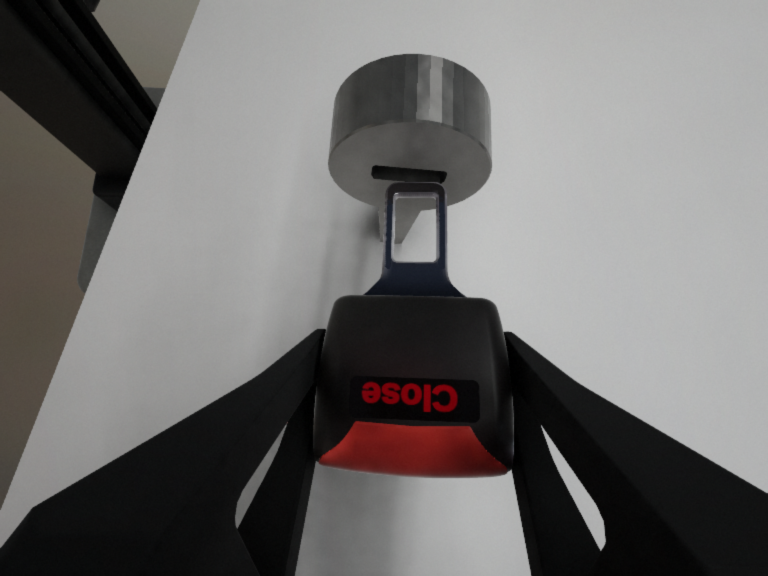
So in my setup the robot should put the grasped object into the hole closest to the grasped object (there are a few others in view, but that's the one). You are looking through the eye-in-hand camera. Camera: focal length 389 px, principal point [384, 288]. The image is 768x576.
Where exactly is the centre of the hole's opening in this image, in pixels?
[408, 175]
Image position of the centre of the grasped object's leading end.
[416, 183]
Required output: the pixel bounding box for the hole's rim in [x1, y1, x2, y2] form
[371, 165, 446, 184]
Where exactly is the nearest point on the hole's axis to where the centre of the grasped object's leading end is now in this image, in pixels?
[408, 188]
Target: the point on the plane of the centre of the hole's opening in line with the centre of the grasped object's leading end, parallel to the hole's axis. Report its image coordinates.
[416, 169]
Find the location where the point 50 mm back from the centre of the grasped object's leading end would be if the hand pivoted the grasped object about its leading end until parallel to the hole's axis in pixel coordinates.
[411, 334]
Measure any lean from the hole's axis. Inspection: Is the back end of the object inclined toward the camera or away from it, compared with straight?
The back end is inclined 3° toward the camera.
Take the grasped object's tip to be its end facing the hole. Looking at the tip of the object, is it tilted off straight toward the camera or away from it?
Away
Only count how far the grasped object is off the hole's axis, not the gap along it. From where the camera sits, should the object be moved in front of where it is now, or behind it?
behind
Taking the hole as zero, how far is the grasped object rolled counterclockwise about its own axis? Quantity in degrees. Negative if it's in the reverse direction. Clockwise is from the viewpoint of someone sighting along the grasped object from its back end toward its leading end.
8
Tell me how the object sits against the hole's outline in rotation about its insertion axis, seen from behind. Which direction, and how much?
Counterclockwise, 8 degrees
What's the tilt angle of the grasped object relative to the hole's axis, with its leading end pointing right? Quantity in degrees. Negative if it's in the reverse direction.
-1
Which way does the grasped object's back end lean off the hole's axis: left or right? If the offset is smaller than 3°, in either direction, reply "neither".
neither
